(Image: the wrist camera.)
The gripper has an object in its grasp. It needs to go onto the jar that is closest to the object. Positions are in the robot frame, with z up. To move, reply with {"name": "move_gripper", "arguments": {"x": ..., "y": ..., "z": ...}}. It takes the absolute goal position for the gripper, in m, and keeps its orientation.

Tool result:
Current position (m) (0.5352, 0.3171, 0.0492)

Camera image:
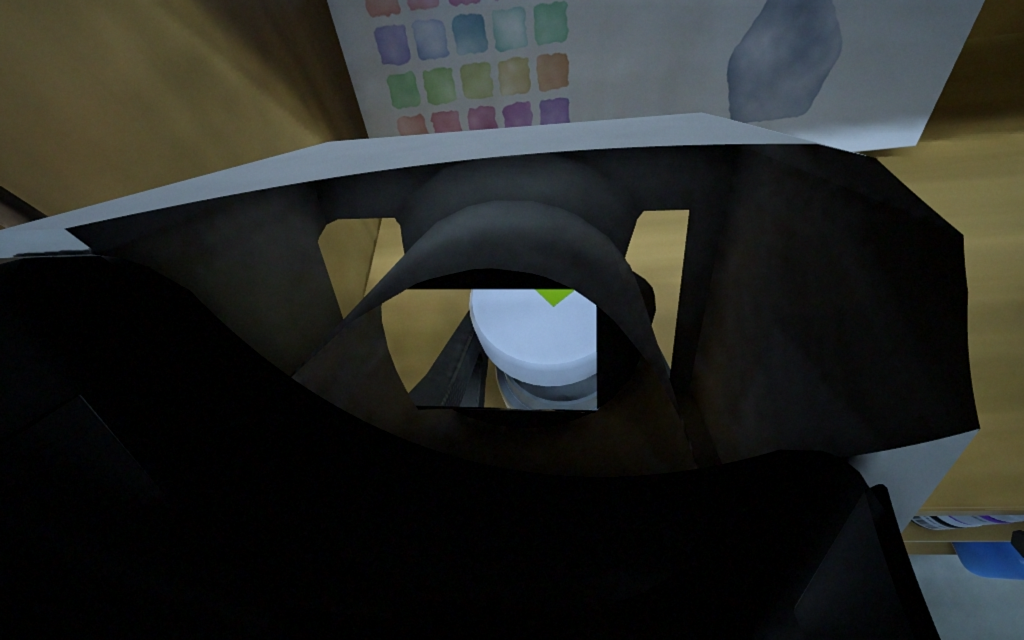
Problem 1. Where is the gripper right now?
(0.5352, 0.3171, 0.0492)
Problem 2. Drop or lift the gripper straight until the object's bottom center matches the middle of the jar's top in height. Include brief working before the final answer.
Now at (0.5352, 0.3171, 0.0492)
Move by (0.0000, 0.0000, -0.0108)
x: 0.5352 + 0.0000 = 0.5352
y: 0.3171 + 0.0000 = 0.3171
z: 0.0492 - 0.0108 = 0.0384
Final answer: {"name": "move_gripper", "arguments": {"x": 0.5352, "y": 0.3171, "z": 0.0384}}
